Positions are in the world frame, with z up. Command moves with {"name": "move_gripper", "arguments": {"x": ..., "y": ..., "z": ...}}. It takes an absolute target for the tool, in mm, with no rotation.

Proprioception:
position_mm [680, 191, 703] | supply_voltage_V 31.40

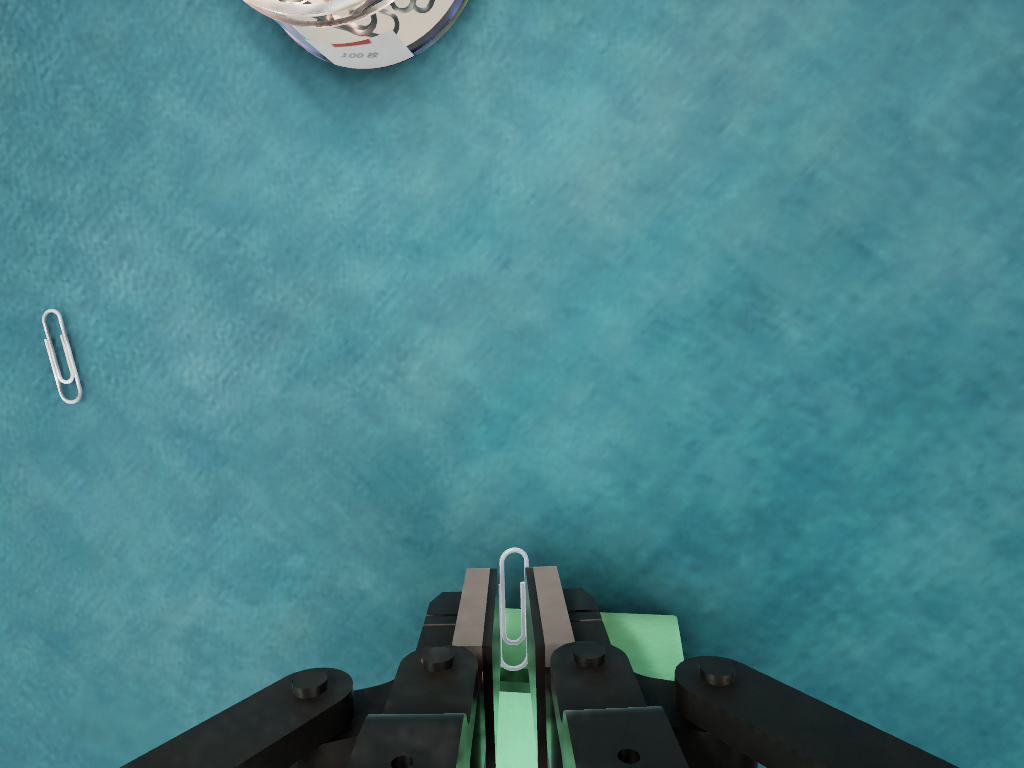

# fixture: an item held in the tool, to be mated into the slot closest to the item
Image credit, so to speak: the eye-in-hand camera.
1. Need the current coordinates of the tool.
[680, 191, 703]
